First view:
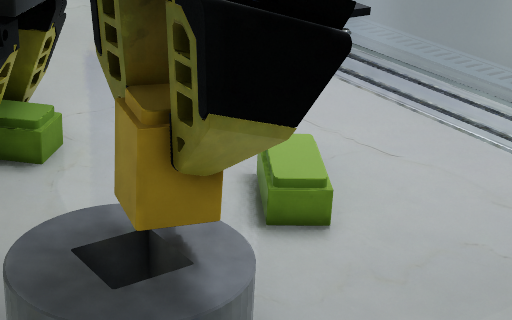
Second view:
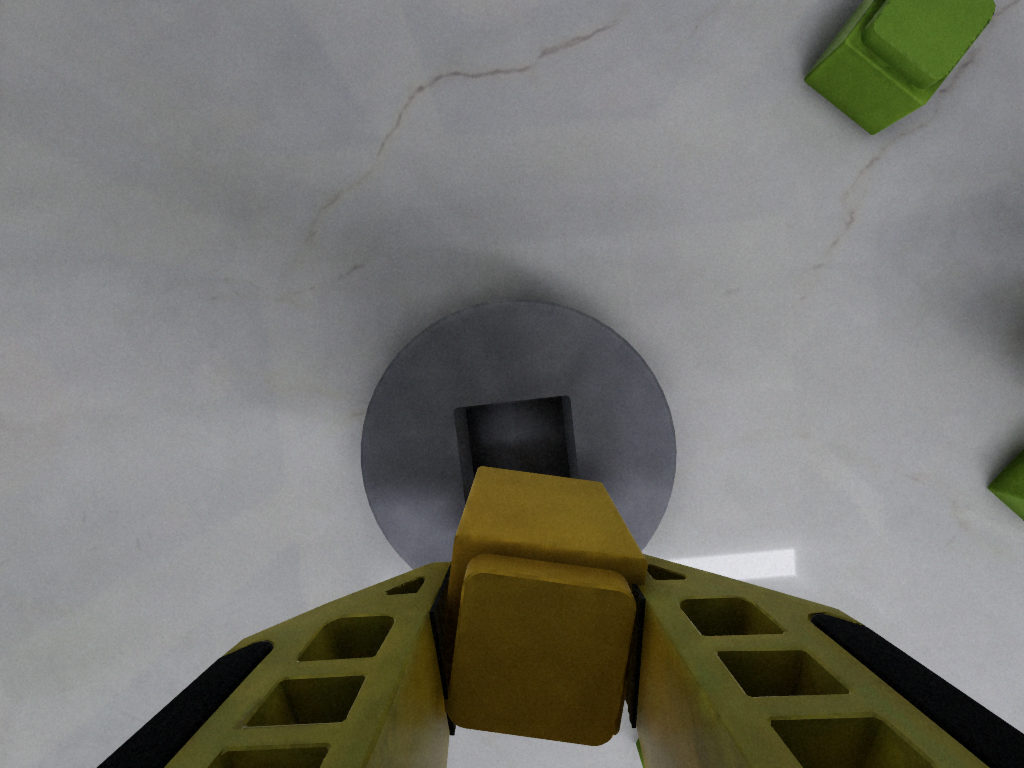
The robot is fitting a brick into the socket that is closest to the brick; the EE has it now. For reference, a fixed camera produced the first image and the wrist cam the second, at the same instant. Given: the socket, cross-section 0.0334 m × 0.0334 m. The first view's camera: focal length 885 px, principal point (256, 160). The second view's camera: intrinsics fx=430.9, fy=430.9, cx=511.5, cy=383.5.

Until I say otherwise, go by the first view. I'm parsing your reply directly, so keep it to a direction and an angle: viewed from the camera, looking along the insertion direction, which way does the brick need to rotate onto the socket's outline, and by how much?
counterclockwise 14°
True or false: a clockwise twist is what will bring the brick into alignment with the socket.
False
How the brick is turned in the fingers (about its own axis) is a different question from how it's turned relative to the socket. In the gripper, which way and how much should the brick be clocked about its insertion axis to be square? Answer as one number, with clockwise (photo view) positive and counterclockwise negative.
-10°
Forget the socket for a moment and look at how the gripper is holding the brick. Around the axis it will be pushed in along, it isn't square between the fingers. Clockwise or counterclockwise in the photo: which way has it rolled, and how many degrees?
clockwise, 10 degrees
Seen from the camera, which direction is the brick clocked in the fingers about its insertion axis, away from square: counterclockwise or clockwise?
clockwise
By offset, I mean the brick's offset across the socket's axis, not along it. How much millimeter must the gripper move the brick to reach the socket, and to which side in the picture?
13 mm to the left
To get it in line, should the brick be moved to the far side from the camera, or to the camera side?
To the camera side, 9 mm.
